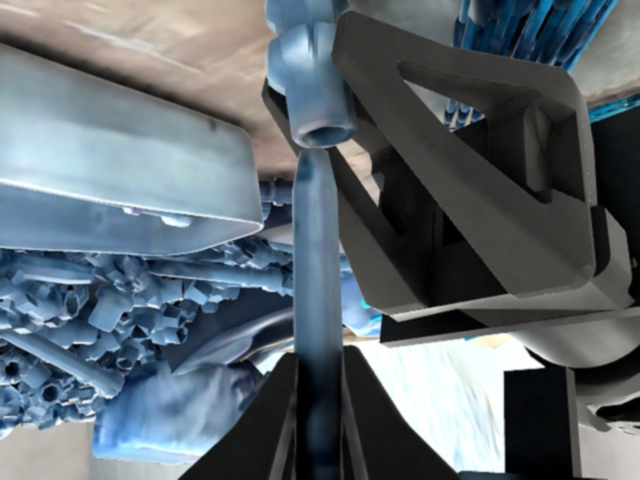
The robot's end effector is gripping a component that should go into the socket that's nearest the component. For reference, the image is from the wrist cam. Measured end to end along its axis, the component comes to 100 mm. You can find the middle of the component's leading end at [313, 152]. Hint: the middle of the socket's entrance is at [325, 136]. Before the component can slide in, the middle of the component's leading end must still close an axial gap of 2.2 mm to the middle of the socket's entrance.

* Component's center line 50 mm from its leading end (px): [319, 372]
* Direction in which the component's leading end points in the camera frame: [-0.03, -0.98, 0.21]
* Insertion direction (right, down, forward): [-0.14, -0.97, 0.20]
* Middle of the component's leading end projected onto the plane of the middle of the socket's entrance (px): [312, 144]

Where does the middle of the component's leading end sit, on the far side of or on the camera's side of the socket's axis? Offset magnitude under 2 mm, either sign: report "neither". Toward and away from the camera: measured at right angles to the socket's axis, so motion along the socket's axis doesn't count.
Far side

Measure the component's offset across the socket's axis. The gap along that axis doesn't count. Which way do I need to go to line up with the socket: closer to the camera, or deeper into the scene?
Closer to the camera.

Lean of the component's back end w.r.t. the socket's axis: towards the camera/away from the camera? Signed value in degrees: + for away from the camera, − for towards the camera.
-1

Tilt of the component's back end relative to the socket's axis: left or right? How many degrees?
Left, 6°

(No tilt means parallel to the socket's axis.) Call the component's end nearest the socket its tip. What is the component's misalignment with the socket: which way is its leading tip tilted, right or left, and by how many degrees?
Right, 6 degrees

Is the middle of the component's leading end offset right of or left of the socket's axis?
Left
